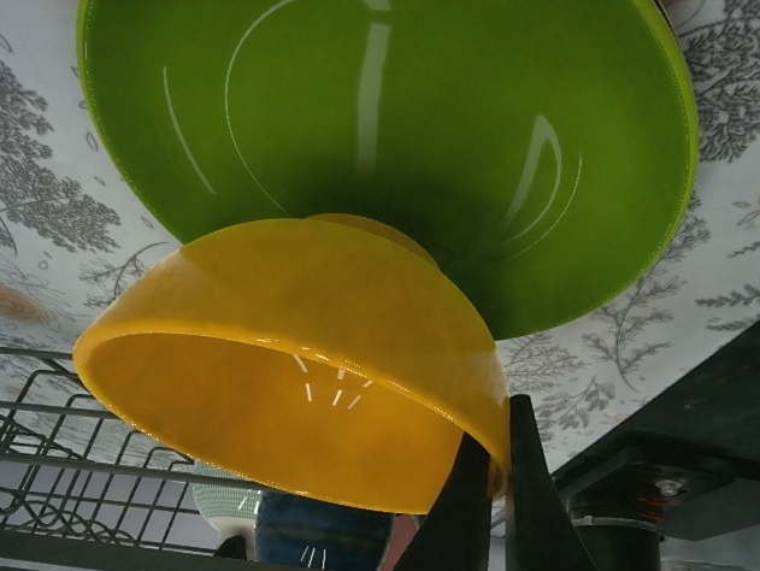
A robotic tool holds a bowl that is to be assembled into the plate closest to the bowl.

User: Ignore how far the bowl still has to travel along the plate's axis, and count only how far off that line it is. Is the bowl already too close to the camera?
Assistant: No
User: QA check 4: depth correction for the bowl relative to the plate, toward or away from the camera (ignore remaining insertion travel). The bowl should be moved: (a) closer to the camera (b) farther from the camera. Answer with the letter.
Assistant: a
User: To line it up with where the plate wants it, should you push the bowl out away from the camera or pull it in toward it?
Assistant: Pull in
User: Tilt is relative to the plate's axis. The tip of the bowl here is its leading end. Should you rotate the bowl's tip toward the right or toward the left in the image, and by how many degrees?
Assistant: Toward the left, 5°
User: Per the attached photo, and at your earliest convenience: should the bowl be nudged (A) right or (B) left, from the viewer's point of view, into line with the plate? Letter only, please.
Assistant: A
